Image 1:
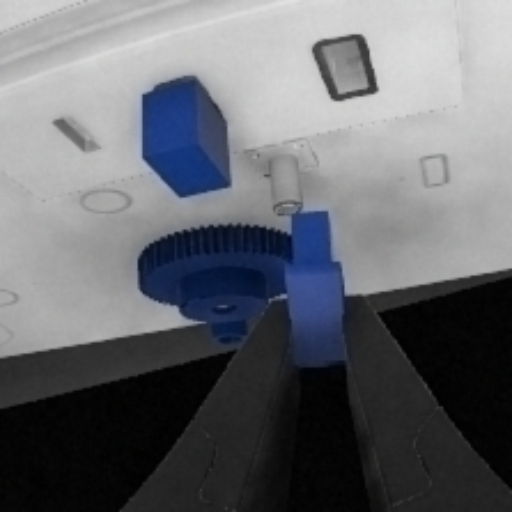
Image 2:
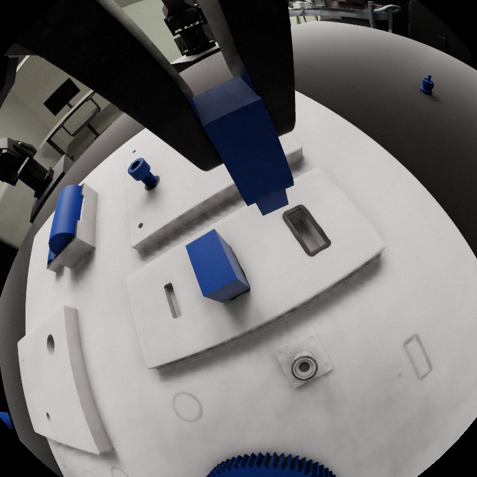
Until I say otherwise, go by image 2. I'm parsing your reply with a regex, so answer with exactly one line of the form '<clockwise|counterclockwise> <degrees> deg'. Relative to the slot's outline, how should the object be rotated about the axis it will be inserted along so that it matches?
counterclockwise 8 deg
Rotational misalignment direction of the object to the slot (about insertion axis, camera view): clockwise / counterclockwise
clockwise
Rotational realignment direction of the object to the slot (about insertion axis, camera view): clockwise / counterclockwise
counterclockwise
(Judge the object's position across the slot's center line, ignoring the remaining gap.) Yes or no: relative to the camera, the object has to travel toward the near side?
No
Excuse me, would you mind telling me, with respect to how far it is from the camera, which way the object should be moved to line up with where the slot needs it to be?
Farther from the camera
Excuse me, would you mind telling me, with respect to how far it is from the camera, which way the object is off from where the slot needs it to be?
Too near the camera
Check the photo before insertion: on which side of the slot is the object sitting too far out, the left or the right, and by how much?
The left, 11.3 mm
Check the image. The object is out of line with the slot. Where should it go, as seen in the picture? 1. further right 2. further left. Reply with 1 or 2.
1
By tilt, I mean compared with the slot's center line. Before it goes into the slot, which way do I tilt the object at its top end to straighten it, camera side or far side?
Far side
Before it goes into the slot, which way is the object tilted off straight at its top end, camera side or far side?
Camera side
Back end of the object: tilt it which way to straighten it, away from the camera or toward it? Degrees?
Away from the camera, 8°
